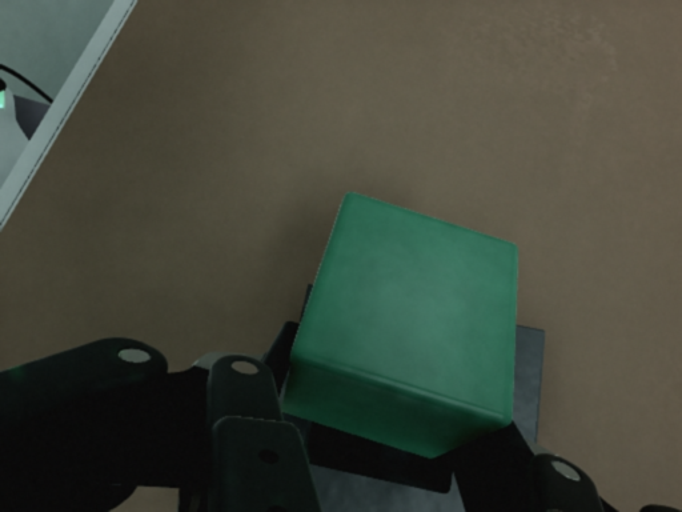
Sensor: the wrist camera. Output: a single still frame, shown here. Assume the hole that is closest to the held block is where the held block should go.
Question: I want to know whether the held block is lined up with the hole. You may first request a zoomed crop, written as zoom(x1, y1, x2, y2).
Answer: zoom(70, 92, 490, 512)
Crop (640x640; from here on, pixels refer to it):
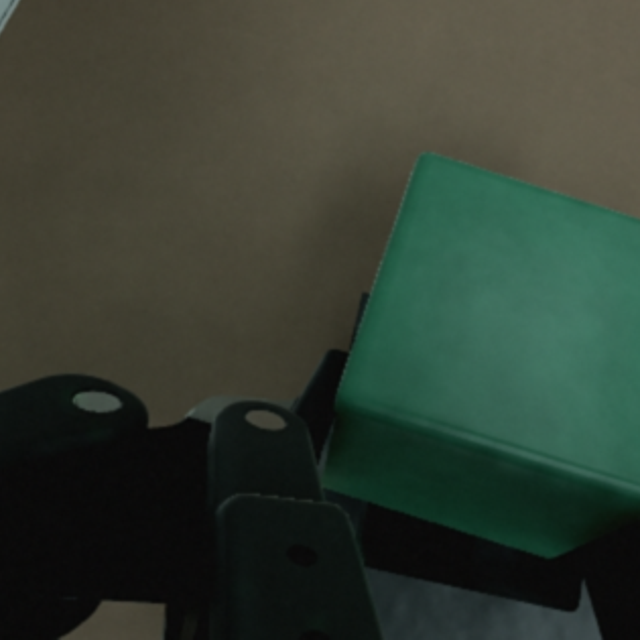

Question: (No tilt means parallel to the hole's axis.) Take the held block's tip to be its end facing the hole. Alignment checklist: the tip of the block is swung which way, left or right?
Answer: left

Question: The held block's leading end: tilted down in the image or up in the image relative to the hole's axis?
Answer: down

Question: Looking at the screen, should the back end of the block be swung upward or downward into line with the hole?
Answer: downward

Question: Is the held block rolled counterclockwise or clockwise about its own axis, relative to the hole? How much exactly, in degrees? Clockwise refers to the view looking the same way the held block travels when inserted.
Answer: clockwise, 5°

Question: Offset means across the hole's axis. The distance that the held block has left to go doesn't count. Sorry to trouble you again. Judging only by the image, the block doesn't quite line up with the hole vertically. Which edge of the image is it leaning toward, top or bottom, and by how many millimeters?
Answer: Top, 12.9 mm

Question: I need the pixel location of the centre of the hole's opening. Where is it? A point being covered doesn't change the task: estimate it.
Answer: x=482, y=469

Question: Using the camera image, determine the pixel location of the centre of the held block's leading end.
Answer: x=460, y=408

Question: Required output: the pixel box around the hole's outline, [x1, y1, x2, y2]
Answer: [349, 339, 606, 614]

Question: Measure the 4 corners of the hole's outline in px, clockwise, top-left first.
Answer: x=396, y=339, x=606, y=381, x=578, y=614, x=349, y=563

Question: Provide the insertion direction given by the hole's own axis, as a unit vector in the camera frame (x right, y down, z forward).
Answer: [0.01, 0.27, 0.96]

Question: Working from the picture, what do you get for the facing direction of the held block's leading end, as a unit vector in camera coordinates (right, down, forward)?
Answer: [-0.17, 0.53, 0.83]

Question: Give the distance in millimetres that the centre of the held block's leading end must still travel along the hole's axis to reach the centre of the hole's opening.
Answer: Can't tell exactly from nearly end-on: probably 3 to 21 mm. A look from the side would settle it.

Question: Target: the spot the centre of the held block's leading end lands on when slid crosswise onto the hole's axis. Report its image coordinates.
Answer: x=486, y=471

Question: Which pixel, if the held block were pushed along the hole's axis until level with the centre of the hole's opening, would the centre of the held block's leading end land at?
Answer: x=457, y=411

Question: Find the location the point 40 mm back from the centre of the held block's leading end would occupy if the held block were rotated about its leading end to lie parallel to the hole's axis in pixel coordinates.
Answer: x=474, y=396
